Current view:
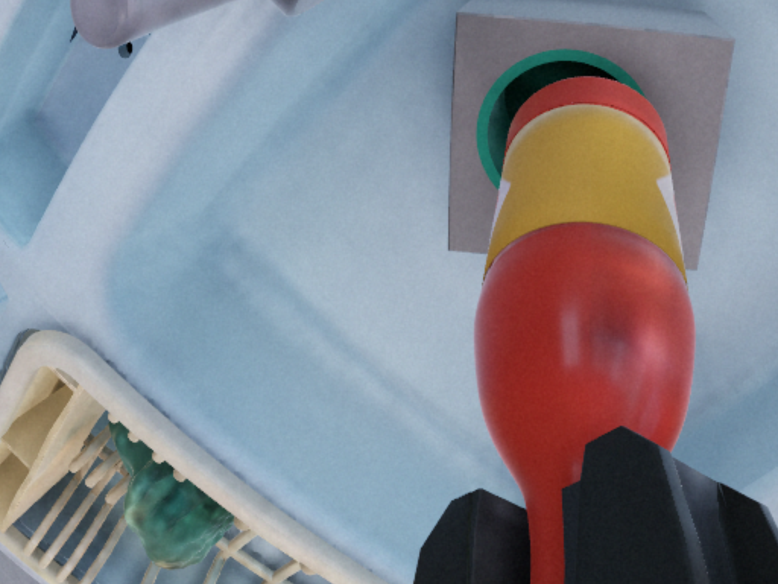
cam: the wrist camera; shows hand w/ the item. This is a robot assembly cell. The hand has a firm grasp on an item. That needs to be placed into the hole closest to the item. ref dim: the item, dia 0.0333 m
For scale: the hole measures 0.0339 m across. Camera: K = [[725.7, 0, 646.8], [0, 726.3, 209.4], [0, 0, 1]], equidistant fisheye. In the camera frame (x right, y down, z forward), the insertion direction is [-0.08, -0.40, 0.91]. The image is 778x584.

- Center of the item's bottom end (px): (587, 144)
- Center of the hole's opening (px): (565, 137)
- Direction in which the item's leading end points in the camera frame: [-0.06, -0.60, 0.80]
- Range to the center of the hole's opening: 15.8 cm
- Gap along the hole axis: 5.5 mm
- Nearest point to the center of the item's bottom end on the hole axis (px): (564, 145)
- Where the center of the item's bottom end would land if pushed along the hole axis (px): (587, 136)

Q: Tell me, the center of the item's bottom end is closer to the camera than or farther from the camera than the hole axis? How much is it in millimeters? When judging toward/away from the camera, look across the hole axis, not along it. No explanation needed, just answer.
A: Closer, 0.4 mm

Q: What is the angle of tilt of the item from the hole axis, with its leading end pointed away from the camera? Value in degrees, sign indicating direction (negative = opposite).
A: -13.2

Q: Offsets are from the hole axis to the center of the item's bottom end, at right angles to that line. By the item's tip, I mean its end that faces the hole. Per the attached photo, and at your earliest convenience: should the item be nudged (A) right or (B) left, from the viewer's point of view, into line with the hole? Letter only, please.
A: B

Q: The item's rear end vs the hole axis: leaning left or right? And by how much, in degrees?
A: Left, 0.3°

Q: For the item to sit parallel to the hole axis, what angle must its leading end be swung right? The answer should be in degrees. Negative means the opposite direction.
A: -0.3
